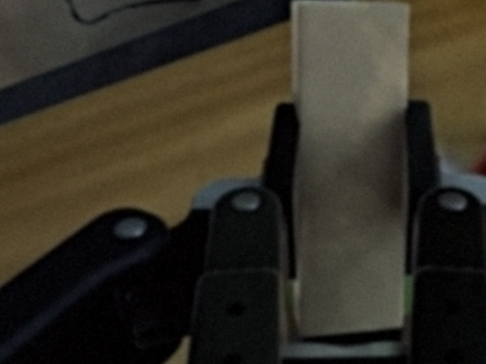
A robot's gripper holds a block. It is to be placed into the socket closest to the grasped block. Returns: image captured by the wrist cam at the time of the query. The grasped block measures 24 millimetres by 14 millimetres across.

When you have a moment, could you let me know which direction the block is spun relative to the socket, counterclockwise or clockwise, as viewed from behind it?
Counterclockwise
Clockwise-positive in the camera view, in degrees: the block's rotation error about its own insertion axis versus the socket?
-17.9°
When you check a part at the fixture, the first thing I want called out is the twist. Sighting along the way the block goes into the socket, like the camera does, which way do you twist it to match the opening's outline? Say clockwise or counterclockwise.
clockwise
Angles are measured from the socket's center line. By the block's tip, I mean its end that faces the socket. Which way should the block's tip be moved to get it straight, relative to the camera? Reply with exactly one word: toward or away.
toward
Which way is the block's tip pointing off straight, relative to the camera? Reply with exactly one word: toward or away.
away
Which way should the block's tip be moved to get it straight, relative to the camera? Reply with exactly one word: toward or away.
toward
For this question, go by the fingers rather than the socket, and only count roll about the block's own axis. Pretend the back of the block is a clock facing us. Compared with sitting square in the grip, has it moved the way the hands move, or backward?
It has moved backward, 10.9°.
